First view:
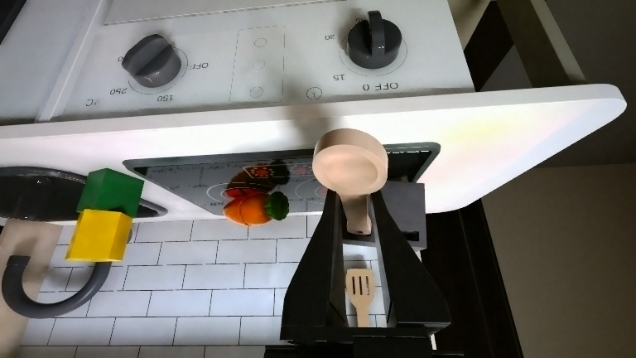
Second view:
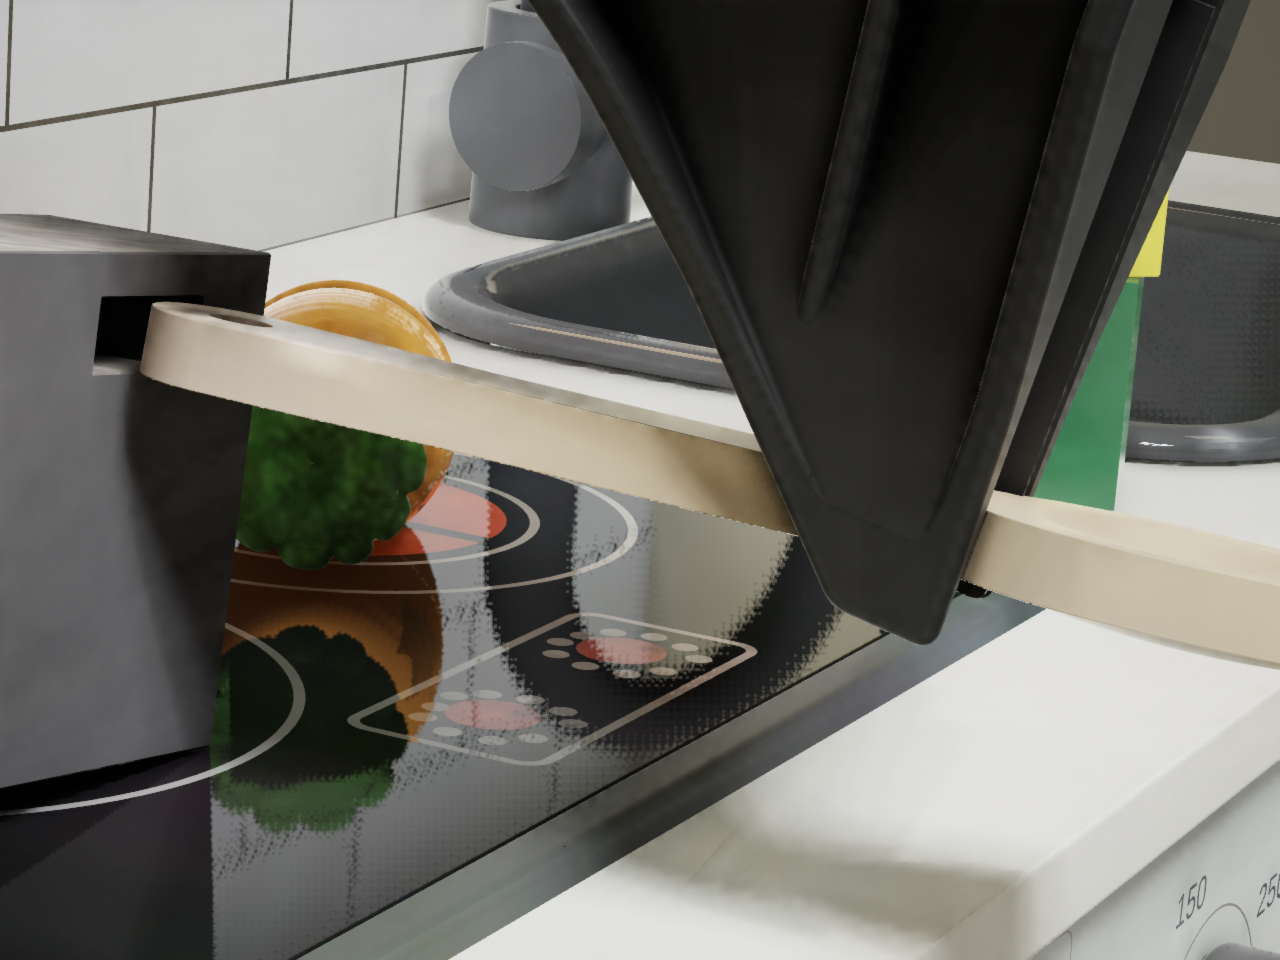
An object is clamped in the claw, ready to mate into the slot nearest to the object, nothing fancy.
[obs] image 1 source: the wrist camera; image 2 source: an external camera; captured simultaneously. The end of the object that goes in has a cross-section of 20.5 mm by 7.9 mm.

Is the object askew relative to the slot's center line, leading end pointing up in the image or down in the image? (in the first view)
down

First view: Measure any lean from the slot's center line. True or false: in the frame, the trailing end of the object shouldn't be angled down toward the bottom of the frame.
False

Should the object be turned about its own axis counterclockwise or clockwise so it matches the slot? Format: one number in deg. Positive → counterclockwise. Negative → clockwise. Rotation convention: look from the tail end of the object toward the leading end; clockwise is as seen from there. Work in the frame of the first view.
1

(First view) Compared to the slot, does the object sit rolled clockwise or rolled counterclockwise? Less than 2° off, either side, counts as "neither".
neither

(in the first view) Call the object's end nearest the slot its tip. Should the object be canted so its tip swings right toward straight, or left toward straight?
Left

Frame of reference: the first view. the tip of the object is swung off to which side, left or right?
right

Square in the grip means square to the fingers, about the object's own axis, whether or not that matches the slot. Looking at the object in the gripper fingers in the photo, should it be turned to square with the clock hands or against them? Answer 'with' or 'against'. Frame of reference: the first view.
against

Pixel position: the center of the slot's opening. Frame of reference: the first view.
(359, 230)

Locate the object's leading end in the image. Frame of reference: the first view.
(359, 230)

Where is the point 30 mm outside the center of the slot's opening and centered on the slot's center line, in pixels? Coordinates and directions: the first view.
(361, 223)

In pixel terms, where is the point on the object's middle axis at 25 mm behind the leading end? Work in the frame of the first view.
(358, 222)

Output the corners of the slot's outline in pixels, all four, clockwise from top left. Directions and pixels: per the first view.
(348, 224), (371, 226), (371, 236), (347, 234)

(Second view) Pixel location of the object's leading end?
(155, 335)

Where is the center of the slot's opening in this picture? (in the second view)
(149, 334)

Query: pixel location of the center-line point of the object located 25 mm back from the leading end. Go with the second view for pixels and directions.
(350, 382)

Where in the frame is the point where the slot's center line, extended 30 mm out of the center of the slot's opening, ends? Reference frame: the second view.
(374, 376)

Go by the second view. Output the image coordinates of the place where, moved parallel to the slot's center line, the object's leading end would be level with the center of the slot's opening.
(148, 333)

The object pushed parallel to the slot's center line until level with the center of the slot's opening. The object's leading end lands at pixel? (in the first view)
(359, 230)
